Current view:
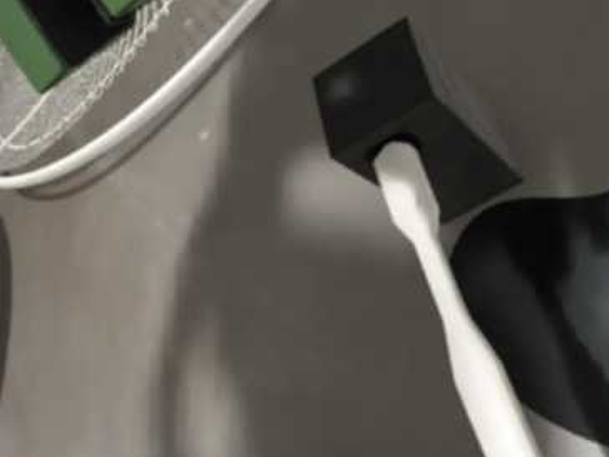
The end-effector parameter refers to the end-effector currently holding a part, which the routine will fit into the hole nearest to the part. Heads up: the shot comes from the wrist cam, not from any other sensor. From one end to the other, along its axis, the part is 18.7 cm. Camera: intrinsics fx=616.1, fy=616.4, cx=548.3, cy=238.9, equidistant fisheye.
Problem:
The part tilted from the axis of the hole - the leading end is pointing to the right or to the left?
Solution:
left
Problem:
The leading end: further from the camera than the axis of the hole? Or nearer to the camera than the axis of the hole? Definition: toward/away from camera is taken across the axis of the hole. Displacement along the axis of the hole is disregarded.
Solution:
nearer
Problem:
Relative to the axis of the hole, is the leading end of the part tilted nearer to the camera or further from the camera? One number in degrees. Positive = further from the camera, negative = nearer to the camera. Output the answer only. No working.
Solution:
2
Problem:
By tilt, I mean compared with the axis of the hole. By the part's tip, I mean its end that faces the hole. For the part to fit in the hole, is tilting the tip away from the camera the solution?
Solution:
No
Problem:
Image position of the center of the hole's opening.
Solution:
(393, 151)
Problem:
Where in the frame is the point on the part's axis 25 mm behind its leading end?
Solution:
(417, 218)
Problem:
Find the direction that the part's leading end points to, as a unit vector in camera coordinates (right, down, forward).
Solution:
[-0.40, -0.83, 0.38]
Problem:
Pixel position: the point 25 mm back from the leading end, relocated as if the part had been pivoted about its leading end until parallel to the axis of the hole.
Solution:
(415, 221)
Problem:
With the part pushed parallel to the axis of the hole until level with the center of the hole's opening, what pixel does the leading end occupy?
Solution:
(389, 141)
